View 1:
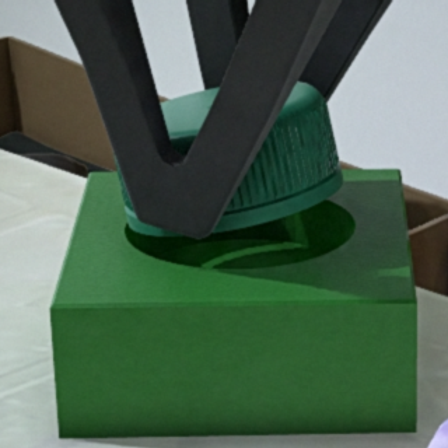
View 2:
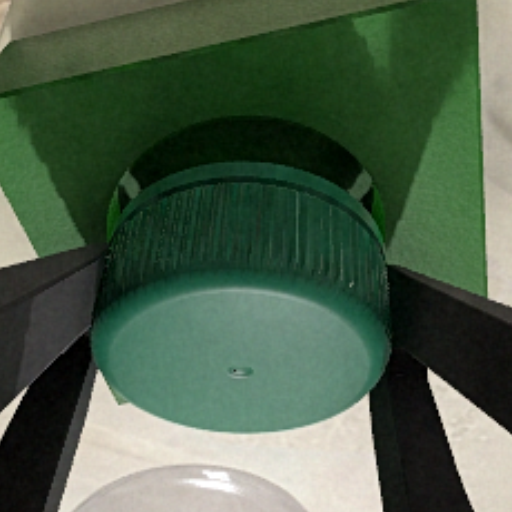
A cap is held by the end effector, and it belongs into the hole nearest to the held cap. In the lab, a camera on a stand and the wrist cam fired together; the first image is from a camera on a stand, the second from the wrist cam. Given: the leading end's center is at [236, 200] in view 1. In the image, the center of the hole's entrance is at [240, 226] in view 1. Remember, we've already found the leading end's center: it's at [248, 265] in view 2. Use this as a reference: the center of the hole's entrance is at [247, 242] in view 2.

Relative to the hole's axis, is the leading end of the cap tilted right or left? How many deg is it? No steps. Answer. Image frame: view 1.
right, 10°
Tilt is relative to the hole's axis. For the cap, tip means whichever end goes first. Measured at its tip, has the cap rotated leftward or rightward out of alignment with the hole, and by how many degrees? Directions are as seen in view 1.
Rightward, 10°
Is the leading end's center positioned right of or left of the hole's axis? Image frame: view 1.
left
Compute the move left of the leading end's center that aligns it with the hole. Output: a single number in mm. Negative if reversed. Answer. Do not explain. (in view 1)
-0.7
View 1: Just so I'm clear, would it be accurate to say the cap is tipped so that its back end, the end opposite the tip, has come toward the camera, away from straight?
No
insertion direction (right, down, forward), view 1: [-0.01, 0.92, 0.40]
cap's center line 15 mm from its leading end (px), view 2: [244, 346]
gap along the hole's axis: 5.4 mm
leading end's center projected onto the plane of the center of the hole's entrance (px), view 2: [247, 245]
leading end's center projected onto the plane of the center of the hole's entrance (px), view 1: [237, 226]
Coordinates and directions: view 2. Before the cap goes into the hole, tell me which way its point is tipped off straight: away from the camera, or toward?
Toward
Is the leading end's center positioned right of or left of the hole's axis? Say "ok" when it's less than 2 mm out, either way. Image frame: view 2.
ok
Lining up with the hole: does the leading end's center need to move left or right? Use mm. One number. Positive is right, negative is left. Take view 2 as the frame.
0.0
